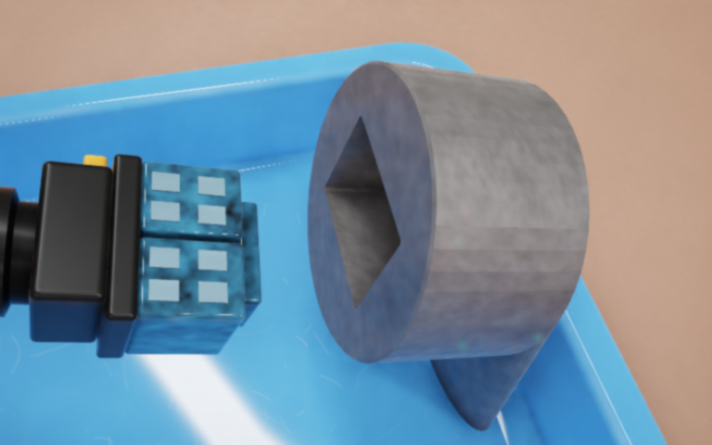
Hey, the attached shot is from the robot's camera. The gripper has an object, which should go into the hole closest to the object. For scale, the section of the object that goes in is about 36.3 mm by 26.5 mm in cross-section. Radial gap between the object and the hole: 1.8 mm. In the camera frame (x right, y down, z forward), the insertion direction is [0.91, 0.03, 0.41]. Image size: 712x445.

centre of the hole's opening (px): [358, 211]
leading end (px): [250, 265]
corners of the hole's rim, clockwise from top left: [361, 113], [401, 242], [355, 310], [324, 188]
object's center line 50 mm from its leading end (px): [7, 251]
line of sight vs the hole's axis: 66°
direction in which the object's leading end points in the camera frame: [0.92, 0.08, 0.37]
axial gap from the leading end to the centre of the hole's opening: 29.9 mm
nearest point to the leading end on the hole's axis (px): [243, 207]
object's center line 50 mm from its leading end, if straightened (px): [6, 264]
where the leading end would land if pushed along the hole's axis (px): [369, 265]
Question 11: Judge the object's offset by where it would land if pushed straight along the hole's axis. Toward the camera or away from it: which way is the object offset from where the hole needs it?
Toward
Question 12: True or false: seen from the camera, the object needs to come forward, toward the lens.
False
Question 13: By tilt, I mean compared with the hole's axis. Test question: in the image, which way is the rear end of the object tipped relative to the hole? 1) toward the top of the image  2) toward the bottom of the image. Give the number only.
1
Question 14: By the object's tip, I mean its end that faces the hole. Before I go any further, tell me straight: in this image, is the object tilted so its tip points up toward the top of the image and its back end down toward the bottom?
No
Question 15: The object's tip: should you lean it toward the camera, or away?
away
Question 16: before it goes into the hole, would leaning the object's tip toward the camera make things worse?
yes
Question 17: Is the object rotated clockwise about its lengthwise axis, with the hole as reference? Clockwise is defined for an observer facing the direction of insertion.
yes
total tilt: 4°
